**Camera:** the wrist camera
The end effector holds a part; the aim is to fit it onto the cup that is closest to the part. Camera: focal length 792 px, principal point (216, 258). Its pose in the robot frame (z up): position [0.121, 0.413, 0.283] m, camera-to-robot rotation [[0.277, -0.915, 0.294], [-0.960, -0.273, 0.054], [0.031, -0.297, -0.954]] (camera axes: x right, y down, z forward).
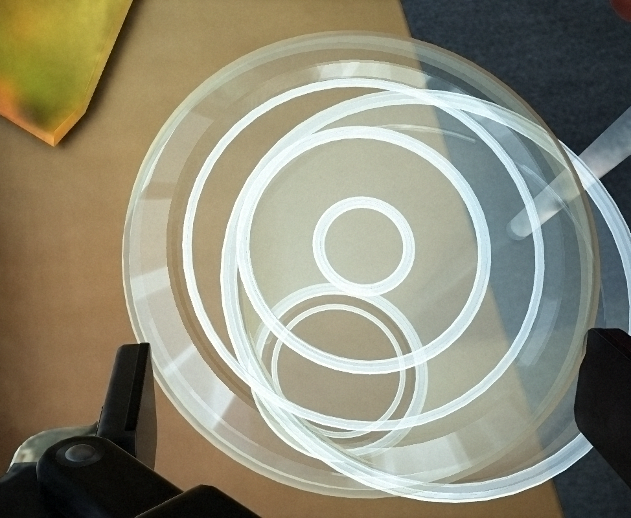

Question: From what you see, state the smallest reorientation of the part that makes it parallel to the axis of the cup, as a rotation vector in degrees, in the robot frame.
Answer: [-1, 4, 0]

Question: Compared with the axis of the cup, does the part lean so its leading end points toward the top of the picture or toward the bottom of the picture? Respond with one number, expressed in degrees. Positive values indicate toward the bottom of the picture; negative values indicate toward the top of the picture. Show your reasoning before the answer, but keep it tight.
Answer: Leading end at (356, 255)
10 mm back along its center line: (366, 243)
If it were straight, that would be at (366, 239)
The difference has a component of 3.5 px toward the bottom of the picture
At about 4.86 px/mm, that's 3.5 / 4.86 = 0.7 mm
Its rear end leans asin(0.7 / 10) = 4° that way, so its leading end points toward the top of the picture
Answer: -4

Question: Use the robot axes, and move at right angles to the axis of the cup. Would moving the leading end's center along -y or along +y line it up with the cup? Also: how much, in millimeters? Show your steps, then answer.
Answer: Move right ≈ 18.7 mm, along [0.28, -0.96, 0.00]
Move toward the bottom of the picture ≈ 2.8 mm, along [-0.96, -0.28, 0.00]
y: 18.7 × -0.96 + 2.8 × -0.28 = -18.7 mm
Answer: 18.7 mm -y

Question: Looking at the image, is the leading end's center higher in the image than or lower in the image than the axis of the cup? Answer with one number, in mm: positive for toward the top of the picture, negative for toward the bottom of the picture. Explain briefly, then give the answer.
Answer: Leading end at (356, 255), cup at (436, 278)
Gap along the axis ≈ 7.3 mm
Pushed straight on, it lands at (349, 265)
Its miss has a component of 12.3 px toward the top of the picture
Scale that way ≈ 4.45 px/mm
Offset = 12.3 / 4.45 = 2.8 mm
Answer: 2.8
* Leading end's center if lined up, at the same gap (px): (446, 268)
